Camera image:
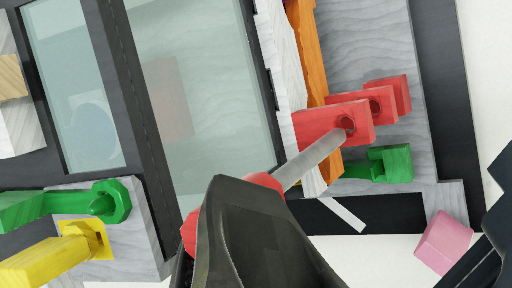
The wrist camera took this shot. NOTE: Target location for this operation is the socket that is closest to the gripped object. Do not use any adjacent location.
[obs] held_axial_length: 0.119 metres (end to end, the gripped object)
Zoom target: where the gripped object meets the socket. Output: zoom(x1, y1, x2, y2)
zoom(280, 80, 380, 180)
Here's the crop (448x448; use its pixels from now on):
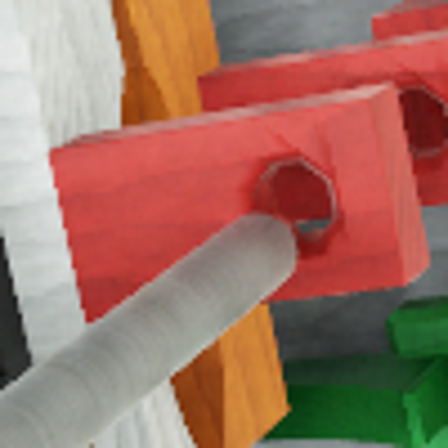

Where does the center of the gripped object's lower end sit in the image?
x=278, y=236

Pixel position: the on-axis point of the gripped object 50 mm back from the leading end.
x=94, y=380

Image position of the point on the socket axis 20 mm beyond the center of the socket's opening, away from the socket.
x=220, y=253

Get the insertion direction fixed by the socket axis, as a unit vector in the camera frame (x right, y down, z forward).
[0.47, -0.25, 0.85]

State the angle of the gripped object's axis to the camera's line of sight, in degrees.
24°

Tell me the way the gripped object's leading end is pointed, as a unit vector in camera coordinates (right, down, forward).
[0.46, -0.27, 0.85]

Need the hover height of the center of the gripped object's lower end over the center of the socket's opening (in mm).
3 mm

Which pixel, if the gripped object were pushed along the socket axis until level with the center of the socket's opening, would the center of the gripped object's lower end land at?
x=287, y=229

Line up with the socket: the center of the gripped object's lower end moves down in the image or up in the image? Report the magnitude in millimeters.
Up, 2 mm

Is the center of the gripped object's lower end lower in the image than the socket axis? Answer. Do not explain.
Yes

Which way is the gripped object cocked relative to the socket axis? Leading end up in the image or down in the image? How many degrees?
Up, 1°

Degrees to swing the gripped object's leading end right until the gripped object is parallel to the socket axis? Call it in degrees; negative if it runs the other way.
1

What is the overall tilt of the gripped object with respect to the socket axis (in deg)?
1°
